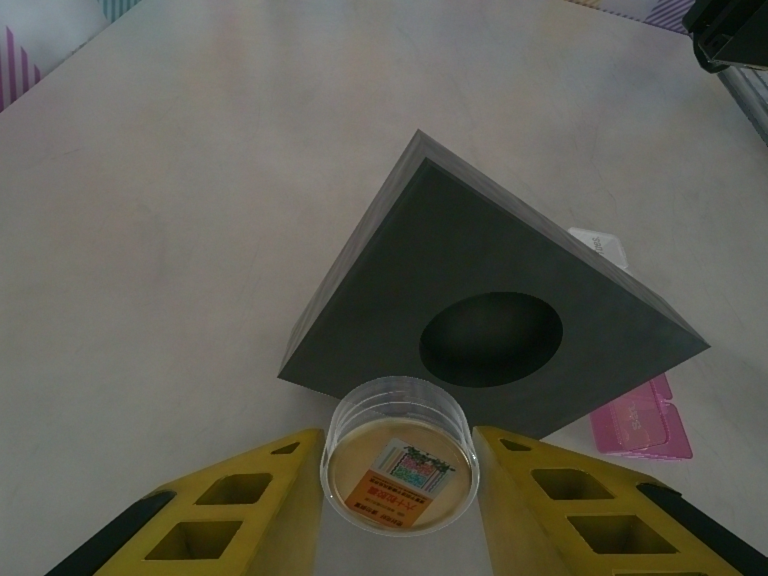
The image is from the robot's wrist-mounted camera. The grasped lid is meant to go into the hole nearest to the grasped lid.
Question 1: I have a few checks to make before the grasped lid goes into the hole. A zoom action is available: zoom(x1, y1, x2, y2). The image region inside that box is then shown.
zoom(140, 126, 590, 576)
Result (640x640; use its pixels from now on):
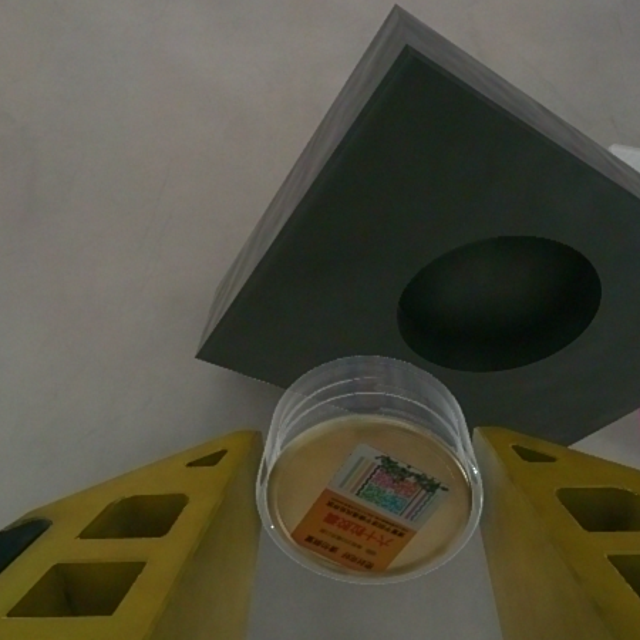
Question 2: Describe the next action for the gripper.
Swing the grasped lid's tail end 2° left and 20° to the far side, pivoting on its leading end. Move the grasped lid 28.7 mm right and 14.4 mm to the near side. Then push it straight in.
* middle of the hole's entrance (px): (496, 312)
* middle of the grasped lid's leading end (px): (368, 440)
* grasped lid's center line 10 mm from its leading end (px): (368, 480)
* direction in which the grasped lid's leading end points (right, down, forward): [0.04, -0.31, 0.95]
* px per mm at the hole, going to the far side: 3.3
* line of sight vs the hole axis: 50°
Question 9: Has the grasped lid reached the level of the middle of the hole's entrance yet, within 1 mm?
no
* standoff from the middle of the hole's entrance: 16.0 mm
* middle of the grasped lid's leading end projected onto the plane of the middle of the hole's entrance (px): (366, 371)
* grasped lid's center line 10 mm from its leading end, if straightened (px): (369, 493)
